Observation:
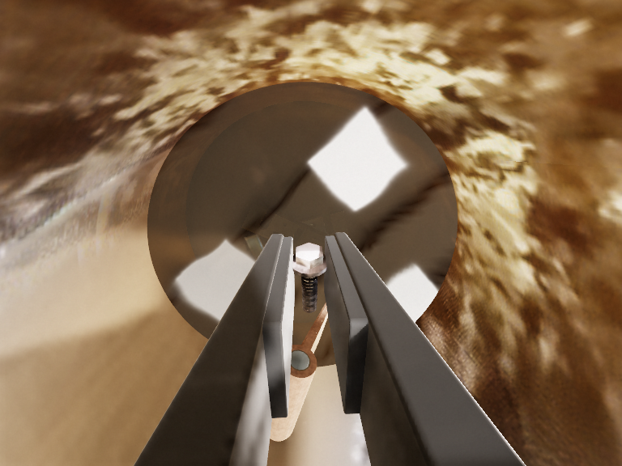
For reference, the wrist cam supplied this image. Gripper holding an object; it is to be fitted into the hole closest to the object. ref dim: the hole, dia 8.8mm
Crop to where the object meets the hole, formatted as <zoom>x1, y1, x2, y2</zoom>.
<zoom>240, 210, 430, 400</zoom>
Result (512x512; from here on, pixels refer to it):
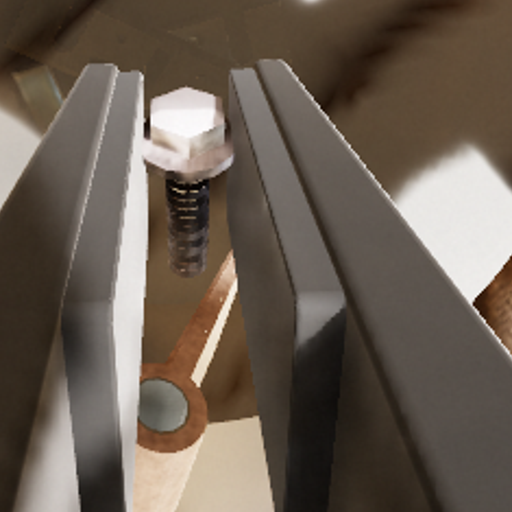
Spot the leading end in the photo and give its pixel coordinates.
(187, 264)
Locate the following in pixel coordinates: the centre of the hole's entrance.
(160, 404)
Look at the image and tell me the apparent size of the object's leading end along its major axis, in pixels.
40
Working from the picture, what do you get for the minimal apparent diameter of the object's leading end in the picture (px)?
33
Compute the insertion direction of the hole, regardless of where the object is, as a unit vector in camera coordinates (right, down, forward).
[-0.26, 0.91, 0.33]
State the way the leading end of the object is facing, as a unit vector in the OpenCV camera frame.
[0.00, 0.84, 0.54]
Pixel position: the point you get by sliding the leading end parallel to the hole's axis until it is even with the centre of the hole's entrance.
(148, 388)
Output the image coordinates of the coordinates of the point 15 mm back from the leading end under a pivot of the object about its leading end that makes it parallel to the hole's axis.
(216, 176)
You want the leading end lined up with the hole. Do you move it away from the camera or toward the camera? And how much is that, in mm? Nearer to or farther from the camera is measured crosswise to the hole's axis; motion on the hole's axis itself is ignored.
2 mm toward
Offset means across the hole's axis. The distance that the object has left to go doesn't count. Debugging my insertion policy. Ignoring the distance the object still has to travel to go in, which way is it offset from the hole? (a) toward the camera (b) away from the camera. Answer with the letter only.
b
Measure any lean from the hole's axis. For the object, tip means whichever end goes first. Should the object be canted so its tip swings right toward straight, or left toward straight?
Left
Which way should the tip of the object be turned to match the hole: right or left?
Left
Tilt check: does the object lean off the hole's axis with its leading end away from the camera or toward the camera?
away
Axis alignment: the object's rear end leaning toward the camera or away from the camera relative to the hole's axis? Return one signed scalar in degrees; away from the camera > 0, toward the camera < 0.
-16
